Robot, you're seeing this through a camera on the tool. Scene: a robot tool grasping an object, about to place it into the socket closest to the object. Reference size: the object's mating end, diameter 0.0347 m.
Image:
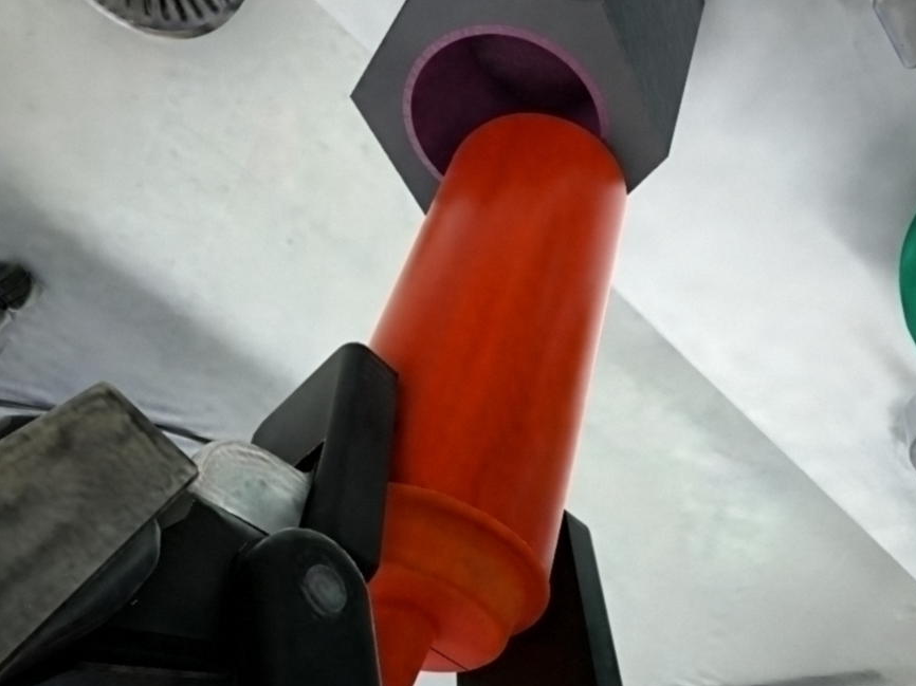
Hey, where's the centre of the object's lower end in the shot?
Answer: (536, 193)
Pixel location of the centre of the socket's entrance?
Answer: (503, 127)
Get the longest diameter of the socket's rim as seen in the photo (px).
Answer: 197 px
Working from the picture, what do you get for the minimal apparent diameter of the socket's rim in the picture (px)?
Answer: 164 px
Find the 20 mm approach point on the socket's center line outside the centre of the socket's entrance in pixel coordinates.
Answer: (474, 190)
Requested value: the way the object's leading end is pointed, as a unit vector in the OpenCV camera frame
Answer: [0.22, -0.70, 0.68]
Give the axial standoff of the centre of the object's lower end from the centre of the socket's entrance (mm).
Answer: 4 mm
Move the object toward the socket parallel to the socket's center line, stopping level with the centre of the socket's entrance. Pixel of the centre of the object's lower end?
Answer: (542, 179)
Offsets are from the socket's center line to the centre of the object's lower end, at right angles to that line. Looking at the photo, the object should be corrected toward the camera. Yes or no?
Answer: Yes
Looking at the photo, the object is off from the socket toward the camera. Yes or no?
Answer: No
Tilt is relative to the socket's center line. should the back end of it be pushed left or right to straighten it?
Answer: left
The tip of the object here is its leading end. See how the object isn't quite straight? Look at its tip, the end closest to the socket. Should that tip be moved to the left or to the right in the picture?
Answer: Right
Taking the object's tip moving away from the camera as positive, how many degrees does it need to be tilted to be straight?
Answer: -3°
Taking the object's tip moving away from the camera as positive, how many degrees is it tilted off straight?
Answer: 3°
